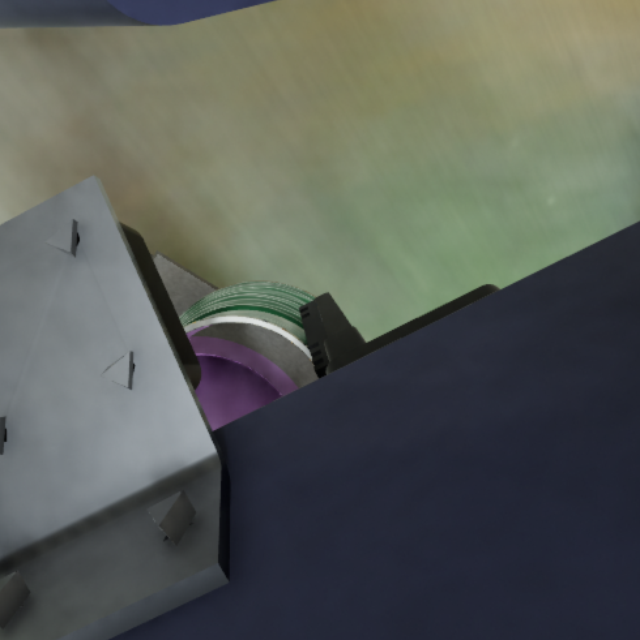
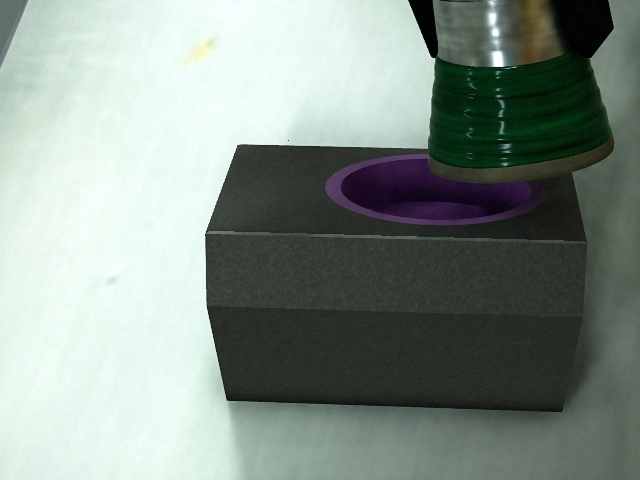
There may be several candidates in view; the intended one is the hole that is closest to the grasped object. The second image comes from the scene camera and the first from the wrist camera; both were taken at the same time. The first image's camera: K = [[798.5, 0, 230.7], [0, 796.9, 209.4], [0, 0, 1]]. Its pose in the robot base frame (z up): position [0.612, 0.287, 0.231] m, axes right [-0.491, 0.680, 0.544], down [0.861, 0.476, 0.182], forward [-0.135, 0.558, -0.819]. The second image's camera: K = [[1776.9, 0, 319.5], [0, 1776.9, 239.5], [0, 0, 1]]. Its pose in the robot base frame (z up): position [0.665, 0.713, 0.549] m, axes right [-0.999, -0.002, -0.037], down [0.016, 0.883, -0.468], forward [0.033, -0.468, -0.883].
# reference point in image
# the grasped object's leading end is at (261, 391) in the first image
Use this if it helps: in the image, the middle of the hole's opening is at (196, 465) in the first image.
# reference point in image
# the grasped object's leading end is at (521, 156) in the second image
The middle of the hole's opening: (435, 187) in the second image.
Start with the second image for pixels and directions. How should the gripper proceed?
Swing the grasped object's tail end 8° to the right, pivoting on its leading end. Shift the grasped object 26 mm to the left and 4 mm away from the viewer. Then slide it straight in.
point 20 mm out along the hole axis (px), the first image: (190, 473)
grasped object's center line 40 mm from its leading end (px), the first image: (242, 414)
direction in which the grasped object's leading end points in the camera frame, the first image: [0.14, 0.10, 0.99]
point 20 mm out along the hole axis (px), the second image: (437, 126)
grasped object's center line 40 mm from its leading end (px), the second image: (507, 30)
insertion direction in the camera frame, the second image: [0.00, 0.94, 0.35]
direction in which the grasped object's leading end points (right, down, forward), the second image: [0.14, 0.94, 0.30]
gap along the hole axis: 12 mm
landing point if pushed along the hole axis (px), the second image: (519, 194)
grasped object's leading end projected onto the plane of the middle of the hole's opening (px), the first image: (260, 390)

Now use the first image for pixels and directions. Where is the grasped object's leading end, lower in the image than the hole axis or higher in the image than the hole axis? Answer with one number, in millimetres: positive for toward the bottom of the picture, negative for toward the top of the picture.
-20

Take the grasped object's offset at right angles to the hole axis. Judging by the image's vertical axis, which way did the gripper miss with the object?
Up

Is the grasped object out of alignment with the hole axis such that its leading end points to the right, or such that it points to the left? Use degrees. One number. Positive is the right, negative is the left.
6

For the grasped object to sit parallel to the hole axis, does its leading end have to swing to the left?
yes
